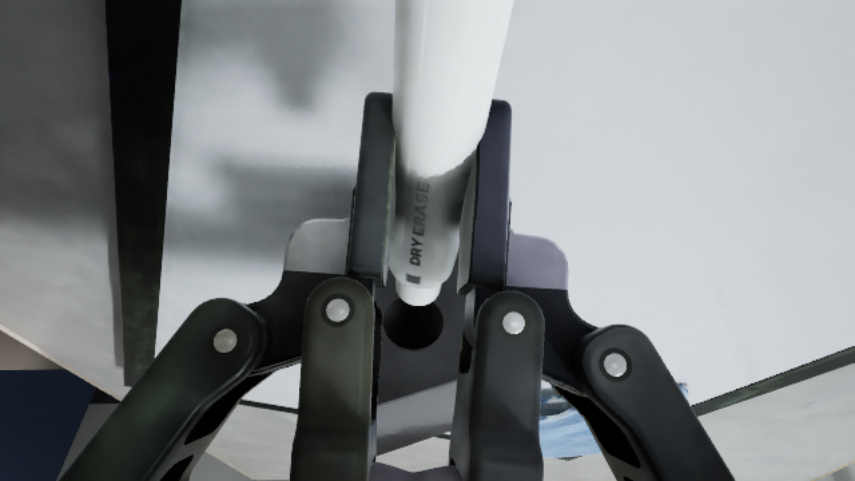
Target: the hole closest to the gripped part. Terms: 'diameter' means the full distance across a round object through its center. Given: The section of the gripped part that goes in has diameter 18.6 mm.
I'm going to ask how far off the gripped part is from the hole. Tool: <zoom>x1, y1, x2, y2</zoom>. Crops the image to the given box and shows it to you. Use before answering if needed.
<zoom>300, 110, 580, 390</zoom>
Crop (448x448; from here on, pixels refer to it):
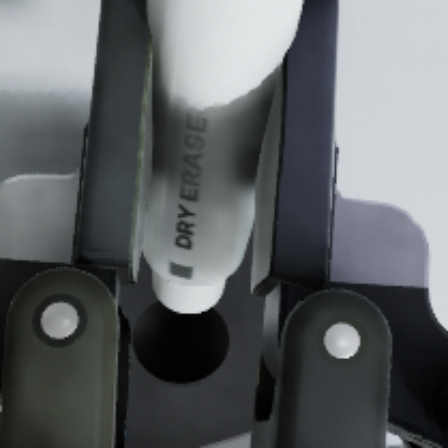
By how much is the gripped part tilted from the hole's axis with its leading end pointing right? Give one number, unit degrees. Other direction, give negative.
-1
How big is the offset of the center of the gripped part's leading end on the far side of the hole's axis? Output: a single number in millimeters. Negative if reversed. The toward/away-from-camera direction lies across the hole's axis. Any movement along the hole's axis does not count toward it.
-2
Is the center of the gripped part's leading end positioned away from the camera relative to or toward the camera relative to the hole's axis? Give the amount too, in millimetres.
2 mm toward
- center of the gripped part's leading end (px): [188, 284]
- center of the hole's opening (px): [180, 338]
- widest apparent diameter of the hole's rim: 97 px
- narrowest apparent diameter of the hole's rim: 86 px
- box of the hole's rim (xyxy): [132, 296, 229, 383]
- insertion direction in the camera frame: [-0.06, 0.60, 0.80]
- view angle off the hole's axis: 28°
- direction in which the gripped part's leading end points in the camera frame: [-0.08, 0.59, 0.80]
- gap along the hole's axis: 25 mm
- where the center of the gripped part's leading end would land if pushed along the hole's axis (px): [182, 346]
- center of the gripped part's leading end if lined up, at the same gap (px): [186, 276]
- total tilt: 1°
